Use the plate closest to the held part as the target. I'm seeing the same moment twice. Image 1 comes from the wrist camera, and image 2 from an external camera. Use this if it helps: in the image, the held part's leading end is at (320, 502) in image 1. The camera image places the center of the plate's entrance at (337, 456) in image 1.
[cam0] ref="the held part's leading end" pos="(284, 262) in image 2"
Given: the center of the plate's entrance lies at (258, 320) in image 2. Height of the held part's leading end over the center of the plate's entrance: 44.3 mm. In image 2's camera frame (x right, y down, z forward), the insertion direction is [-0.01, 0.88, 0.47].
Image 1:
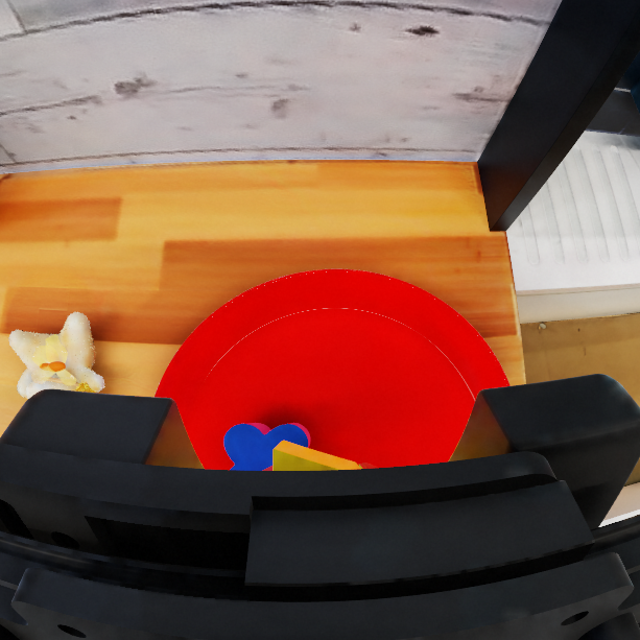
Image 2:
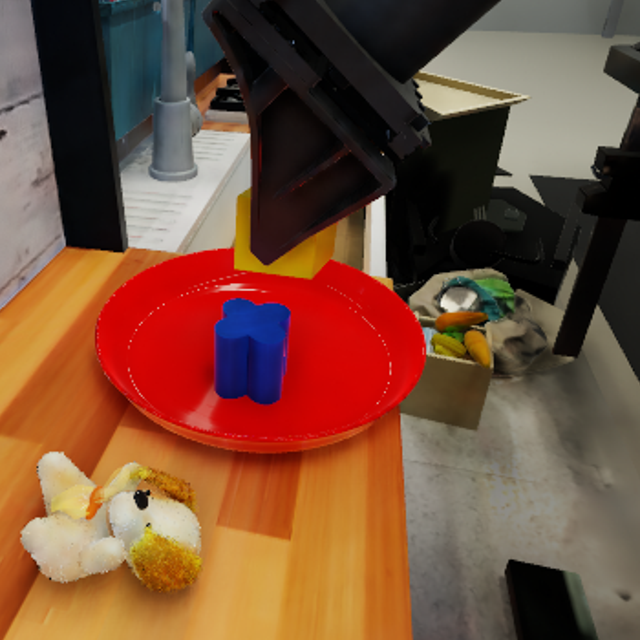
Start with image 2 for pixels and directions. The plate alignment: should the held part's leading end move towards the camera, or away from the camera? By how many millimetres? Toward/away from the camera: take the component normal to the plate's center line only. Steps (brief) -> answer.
Leading end at (284, 262), plate at (258, 320)
Gap along the axis ≈ 44.3 mm
Pushed straight in, it lands at (280, 333)
Its miss has a component of 11.4 px towards the camera
Scale that way ≈ 1.03 px/mm
Offset = 11.4 / 1.03 = 11.1 mm
So: Away, 11.1 mm
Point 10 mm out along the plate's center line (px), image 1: (339, 458)
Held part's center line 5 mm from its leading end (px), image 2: (285, 254)
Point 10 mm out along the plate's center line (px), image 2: (259, 305)
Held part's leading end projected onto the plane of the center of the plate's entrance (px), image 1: (317, 485)
